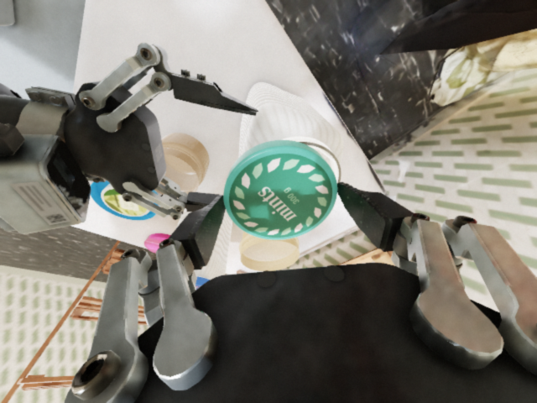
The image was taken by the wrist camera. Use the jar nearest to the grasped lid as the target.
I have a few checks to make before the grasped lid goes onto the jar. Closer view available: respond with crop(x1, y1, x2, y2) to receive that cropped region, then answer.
crop(170, 20, 400, 250)
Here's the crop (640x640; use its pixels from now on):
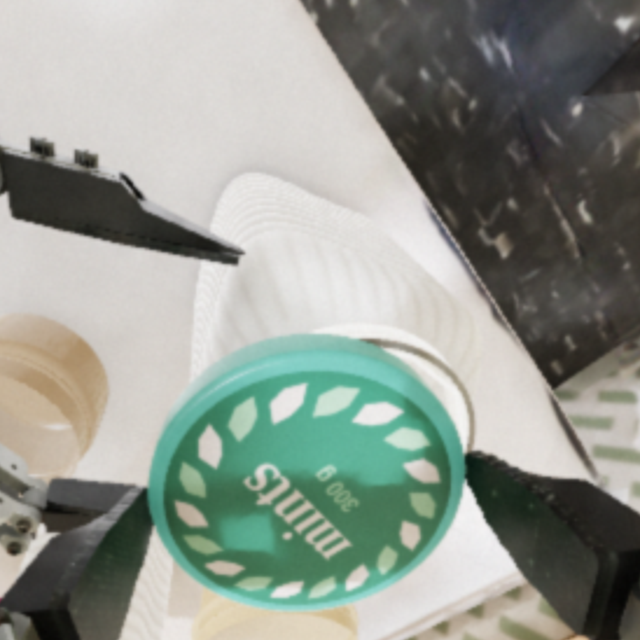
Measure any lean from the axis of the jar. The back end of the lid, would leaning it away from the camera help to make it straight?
Yes
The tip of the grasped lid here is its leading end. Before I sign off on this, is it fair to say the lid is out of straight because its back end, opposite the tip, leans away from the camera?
No
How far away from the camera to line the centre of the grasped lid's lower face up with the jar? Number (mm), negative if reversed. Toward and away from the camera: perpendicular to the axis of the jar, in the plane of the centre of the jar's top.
11
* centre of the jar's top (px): (347, 464)
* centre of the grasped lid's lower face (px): (303, 484)
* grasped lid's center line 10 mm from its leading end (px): (306, 503)
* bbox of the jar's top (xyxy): [220, 340, 476, 549]
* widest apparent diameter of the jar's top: 261 px
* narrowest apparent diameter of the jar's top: 201 px
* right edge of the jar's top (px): (477, 428)
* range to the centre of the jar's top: 15.5 cm
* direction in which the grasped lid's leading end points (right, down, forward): [-0.05, -0.59, 0.80]
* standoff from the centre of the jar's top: 16 mm
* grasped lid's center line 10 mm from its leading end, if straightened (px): (307, 506)
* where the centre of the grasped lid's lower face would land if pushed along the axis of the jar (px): (296, 452)
